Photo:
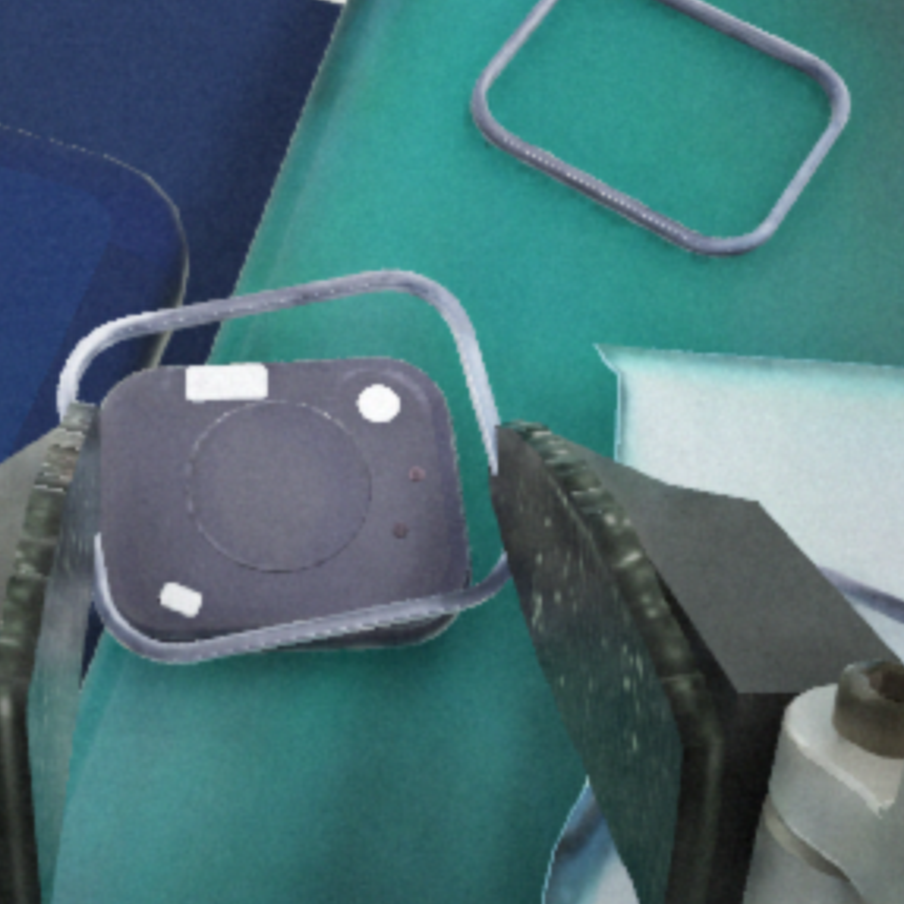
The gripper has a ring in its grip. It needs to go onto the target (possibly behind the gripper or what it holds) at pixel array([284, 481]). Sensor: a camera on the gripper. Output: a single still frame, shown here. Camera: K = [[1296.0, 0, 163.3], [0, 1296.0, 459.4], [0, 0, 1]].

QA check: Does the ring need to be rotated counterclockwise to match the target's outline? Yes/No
No
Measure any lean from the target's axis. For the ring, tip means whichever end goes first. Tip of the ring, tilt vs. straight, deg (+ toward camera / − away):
-6°
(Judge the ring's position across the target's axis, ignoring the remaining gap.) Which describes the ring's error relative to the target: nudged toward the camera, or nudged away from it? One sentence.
It's nudged toward the camera.
